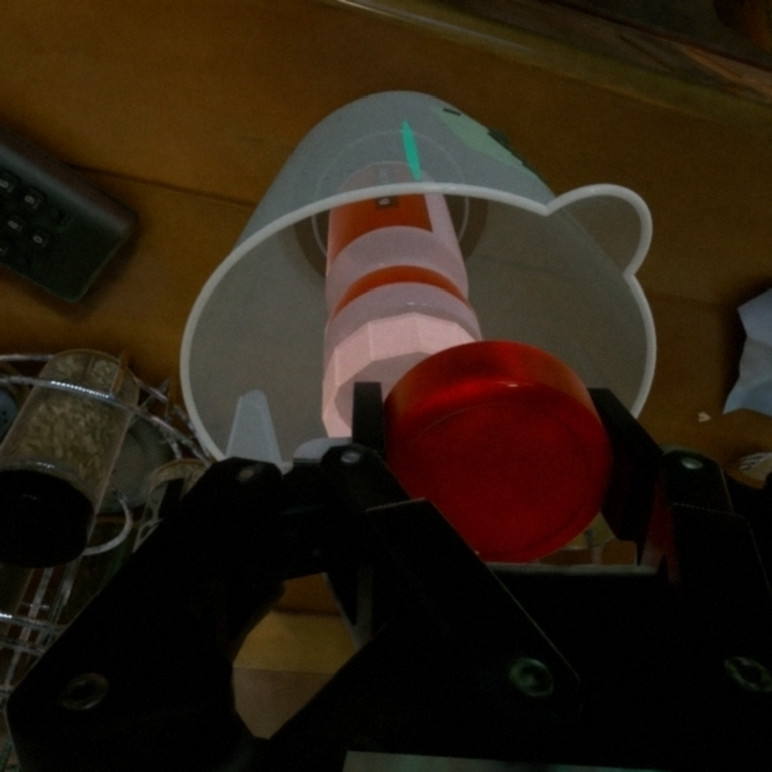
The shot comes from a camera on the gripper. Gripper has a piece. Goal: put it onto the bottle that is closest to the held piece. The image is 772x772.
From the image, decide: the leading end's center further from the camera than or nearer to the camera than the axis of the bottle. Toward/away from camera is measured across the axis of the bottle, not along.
Nearer

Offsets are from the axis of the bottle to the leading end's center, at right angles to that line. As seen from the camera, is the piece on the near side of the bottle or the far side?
near

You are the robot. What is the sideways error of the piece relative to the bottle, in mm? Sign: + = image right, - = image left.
+17.7 mm

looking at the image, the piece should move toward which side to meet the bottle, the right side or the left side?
the left side

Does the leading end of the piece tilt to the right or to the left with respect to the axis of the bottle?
Right

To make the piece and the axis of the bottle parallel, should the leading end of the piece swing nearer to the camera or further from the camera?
Nearer

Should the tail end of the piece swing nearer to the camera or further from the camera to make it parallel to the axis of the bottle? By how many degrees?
Further, 10°

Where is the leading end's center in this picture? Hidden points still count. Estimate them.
[484, 436]

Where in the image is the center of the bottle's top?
[411, 419]

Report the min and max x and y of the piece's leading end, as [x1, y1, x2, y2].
[376, 339, 594, 518]

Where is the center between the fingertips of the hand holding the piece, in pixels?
[477, 413]

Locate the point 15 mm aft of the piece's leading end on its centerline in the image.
[492, 473]

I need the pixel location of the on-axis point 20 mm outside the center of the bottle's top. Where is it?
[419, 473]

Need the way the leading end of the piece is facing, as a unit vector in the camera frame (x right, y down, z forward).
[0.01, -0.50, 0.86]

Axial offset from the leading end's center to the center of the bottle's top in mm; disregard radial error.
13.2 mm

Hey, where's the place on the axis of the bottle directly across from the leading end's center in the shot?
[416, 454]

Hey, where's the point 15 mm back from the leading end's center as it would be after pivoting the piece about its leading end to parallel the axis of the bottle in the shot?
[495, 481]

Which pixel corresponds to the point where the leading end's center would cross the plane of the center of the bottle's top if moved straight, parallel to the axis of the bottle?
[475, 402]
